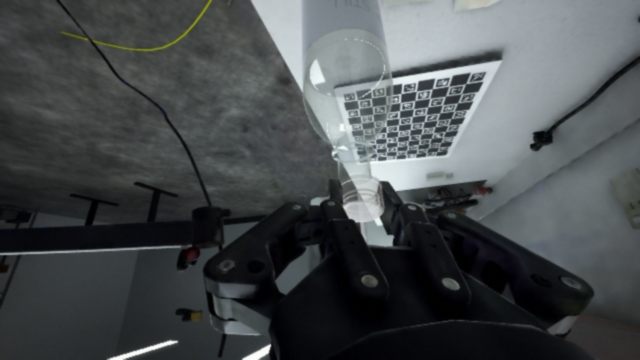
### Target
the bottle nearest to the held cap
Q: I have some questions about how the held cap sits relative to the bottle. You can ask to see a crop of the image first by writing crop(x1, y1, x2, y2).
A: crop(280, 130, 410, 260)
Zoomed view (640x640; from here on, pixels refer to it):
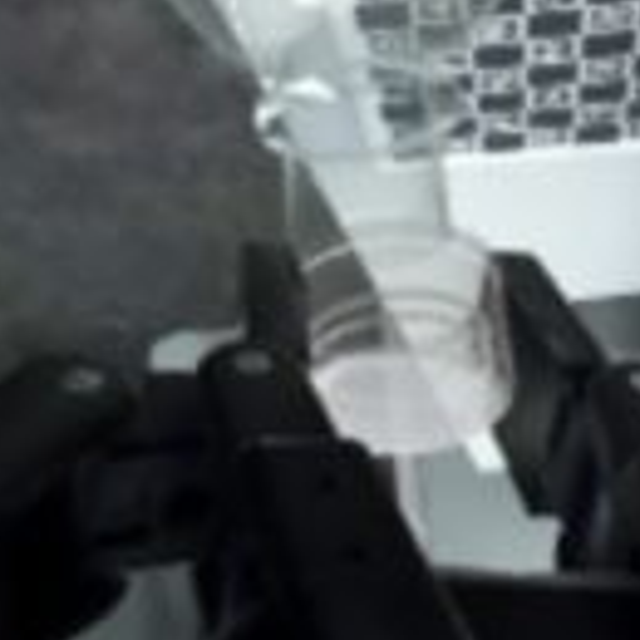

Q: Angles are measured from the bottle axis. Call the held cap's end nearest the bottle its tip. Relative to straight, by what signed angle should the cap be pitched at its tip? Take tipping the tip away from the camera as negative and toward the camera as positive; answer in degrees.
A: +17°

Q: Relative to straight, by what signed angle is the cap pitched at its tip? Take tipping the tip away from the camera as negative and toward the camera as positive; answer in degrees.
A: -17°

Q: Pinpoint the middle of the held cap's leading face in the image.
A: (388,284)

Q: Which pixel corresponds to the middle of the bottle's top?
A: (359,126)

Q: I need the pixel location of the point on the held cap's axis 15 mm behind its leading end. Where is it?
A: (396,376)

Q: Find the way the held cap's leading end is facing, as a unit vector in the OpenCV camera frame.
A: [0.03, -0.80, 0.60]

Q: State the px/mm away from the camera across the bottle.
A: 2.9

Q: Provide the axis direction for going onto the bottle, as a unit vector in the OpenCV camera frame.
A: [-0.04, -0.93, 0.35]

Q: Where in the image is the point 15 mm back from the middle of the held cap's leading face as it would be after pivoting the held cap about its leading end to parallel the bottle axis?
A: (399,388)

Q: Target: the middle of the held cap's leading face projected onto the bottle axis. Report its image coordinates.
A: (374,286)

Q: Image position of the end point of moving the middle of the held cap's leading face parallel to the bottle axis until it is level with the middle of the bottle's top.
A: (373,124)
